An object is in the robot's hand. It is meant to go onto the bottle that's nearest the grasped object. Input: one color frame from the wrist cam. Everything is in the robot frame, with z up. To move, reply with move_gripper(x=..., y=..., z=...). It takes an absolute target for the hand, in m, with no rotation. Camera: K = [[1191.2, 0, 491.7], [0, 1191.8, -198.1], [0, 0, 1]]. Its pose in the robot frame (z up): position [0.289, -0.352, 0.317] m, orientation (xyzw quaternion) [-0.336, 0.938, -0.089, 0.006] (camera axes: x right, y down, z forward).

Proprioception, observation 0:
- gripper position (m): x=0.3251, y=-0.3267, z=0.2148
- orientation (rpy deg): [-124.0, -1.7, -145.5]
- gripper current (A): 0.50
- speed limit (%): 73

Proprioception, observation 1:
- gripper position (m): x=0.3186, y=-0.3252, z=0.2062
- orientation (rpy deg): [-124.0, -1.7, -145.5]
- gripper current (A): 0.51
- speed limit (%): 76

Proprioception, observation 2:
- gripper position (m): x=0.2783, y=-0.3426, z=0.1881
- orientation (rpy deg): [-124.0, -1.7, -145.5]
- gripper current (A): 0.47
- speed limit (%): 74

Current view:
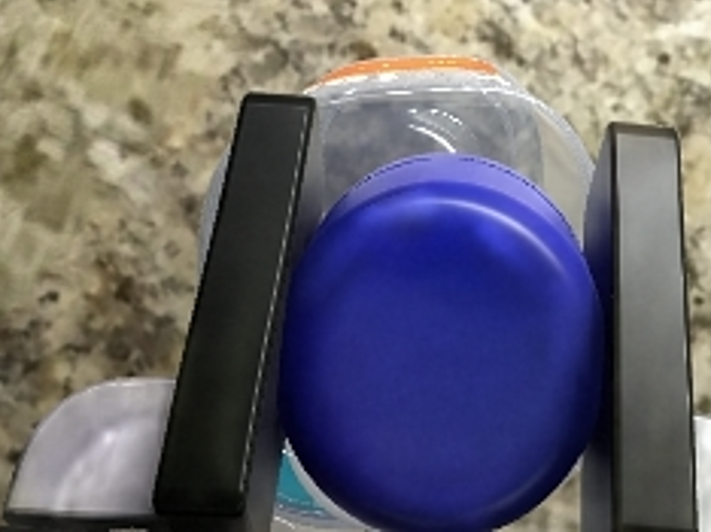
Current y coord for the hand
-0.3426 m

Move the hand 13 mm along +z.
move_gripper(x=0.2783, y=-0.3426, z=0.2011)

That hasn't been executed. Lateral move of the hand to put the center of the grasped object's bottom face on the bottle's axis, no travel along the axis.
move_gripper(x=0.2745, y=-0.3299, z=0.1881)

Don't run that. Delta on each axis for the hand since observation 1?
x=-0.0403, y=-0.0174, z=-0.0181
